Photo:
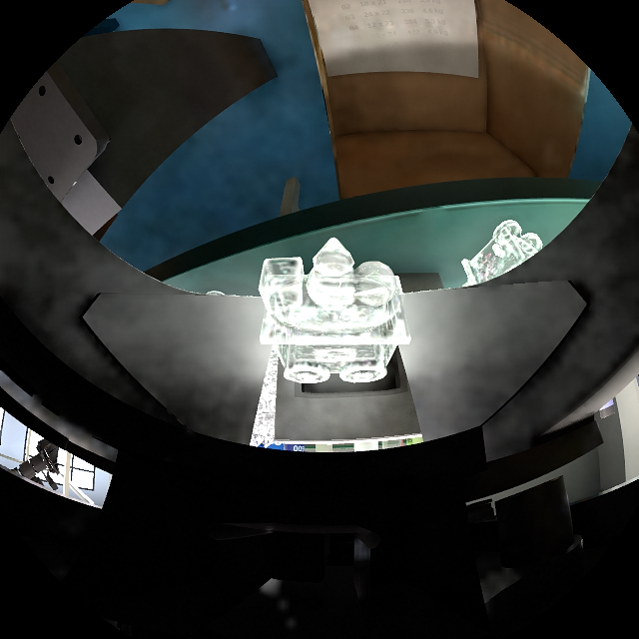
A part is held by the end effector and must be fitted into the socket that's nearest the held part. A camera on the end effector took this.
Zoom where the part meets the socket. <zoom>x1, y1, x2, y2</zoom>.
<zoom>210, 220, 440, 450</zoom>
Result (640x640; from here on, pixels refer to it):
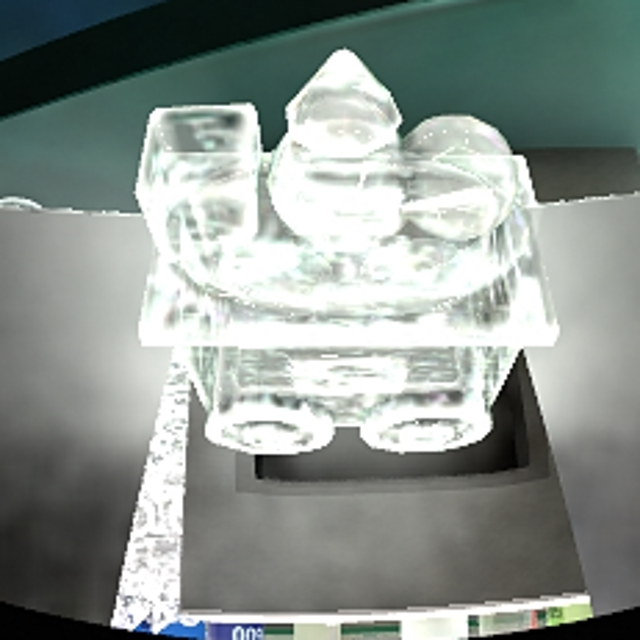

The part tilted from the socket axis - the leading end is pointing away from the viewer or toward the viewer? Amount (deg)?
1.3° toward
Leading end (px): (347, 373)
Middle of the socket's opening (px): (389, 388)
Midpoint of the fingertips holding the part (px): (337, 237)
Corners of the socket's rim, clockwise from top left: (258, 310), (507, 298), (531, 470), (254, 483)
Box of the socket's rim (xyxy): [254, 298, 531, 483]
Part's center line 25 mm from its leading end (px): (343, 310)
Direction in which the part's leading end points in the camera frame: [0.08, 0.53, 0.85]
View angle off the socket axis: 21.7°
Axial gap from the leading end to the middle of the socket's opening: 4.1 mm
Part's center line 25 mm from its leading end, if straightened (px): (343, 313)
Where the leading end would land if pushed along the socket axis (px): (347, 381)
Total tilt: 1.3°
